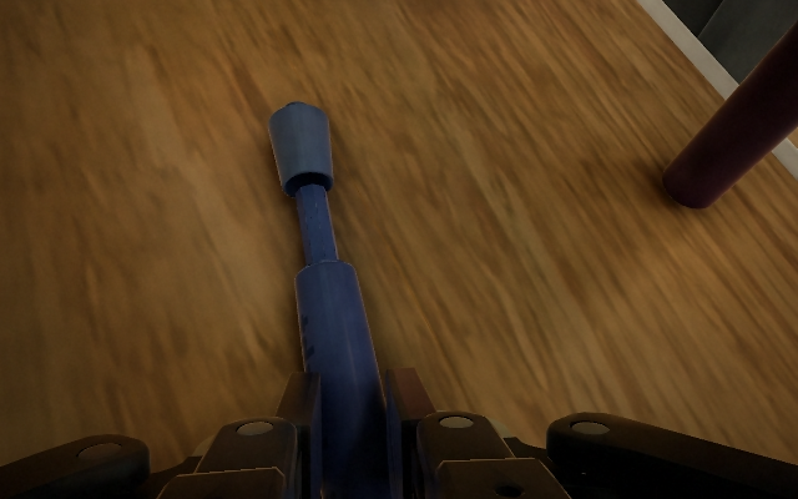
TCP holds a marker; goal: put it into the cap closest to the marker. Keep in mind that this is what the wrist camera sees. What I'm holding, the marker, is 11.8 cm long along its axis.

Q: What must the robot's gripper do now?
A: It's lined up and straight, so guide it straight in.
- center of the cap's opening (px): (308,186)
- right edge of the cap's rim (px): (331,182)
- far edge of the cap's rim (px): (310,198)
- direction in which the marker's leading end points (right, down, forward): [-0.21, -0.87, 0.44]
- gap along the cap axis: 1.5 mm
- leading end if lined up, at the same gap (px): (308,190)
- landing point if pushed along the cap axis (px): (310,188)
